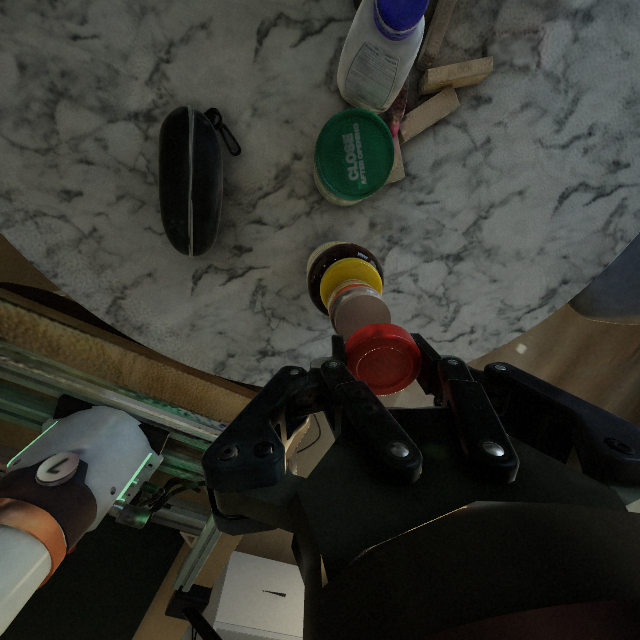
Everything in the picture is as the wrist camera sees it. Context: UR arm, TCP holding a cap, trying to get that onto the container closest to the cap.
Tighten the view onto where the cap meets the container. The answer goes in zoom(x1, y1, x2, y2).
zoom(300, 270, 460, 430)
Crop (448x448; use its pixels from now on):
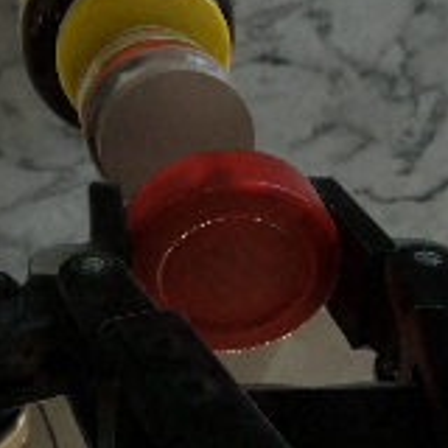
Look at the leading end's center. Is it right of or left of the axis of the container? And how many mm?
right, 2.5 mm
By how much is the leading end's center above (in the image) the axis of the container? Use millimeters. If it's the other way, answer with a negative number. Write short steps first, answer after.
Leading end at (219,234), container at (178,146)
Gap along the axis ≈ 32.6 mm
Pushed straight on, it lands at (185,180)
Its miss has a component of 34.7 px down in the image
Scale that way ≈ 3.69 px/mm
Offset = 34.7 / 3.69 = 9.4 mm
=> -9.4
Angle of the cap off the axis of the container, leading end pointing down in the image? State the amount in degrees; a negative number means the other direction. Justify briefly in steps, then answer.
Leading end at (219,234)
10 mm back along its center line: (228,265)
If it were straight, that would be at (232,256)
The difference has a component of 9.9 px down in the image
At about 4.47 px/mm, that's 9.9 / 4.47 = 2.2 mm
Its back end leans asin(2.2 / 10) = 13° that way, so its leading end points up in the image
=> -13
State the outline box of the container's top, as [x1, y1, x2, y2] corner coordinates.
[101, 70, 255, 217]
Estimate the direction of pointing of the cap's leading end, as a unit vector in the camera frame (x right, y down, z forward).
[0.02, -0.51, 0.86]
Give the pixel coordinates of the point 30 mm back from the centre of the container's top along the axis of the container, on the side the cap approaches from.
(208,189)
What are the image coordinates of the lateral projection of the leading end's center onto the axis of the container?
(211,194)
